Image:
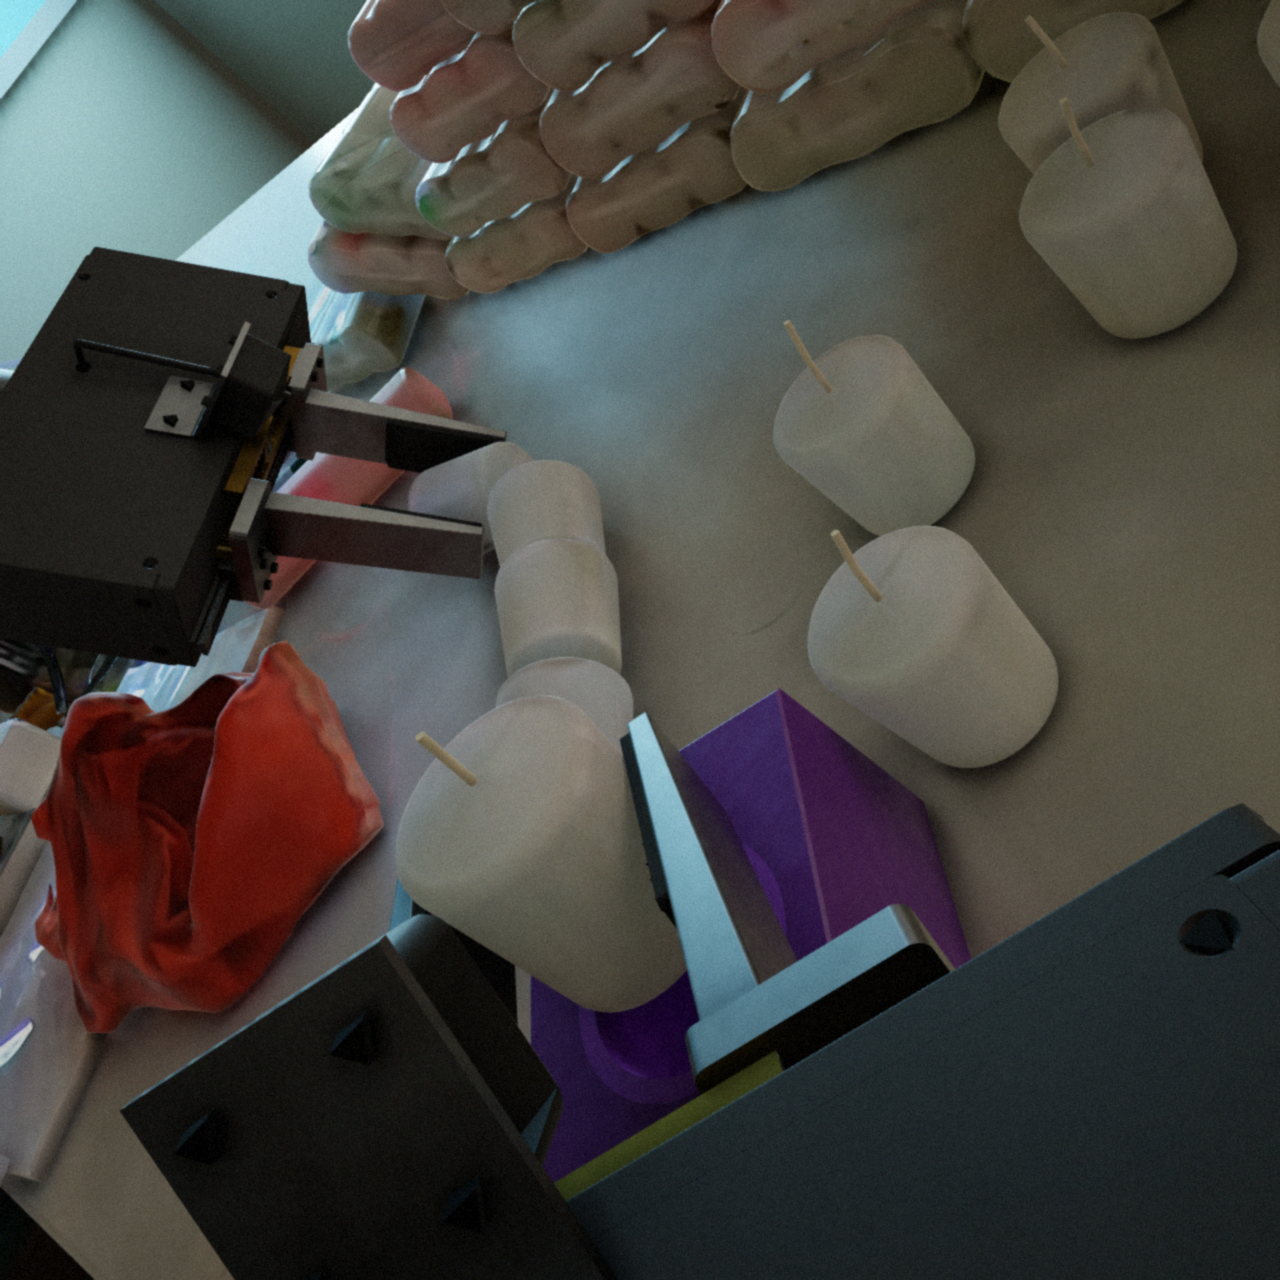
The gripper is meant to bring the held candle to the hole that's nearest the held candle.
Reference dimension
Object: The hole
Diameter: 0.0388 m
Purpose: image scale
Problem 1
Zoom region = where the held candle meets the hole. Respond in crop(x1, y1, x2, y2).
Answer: crop(280, 620, 900, 1240)
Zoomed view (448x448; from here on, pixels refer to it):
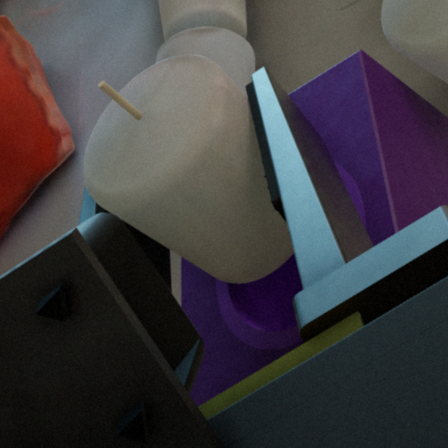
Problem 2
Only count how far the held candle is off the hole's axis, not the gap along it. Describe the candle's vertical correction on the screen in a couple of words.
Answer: Move it down
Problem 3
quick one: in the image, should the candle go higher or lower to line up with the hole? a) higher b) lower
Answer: b
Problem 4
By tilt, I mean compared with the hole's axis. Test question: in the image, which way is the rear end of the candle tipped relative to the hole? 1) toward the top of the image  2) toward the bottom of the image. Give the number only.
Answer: 1
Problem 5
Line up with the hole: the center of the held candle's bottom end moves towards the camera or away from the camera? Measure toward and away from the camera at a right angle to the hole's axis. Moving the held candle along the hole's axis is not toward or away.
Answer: Towards
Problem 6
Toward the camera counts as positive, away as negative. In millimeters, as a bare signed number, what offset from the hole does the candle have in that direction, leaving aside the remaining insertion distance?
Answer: -5.6
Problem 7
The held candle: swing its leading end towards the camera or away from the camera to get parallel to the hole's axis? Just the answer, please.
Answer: Towards
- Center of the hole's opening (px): x=286, y=247
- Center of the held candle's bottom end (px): x=260, y=219
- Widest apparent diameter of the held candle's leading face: 144 px
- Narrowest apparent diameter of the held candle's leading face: 95 px
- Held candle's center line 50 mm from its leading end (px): x=122, y=102
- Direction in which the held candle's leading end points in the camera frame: [0.58, 0.61, 0.54]
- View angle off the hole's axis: 47 deg
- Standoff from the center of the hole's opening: 6.2 mm
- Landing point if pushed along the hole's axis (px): x=277, y=228
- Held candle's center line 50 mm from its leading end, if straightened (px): x=99, y=132
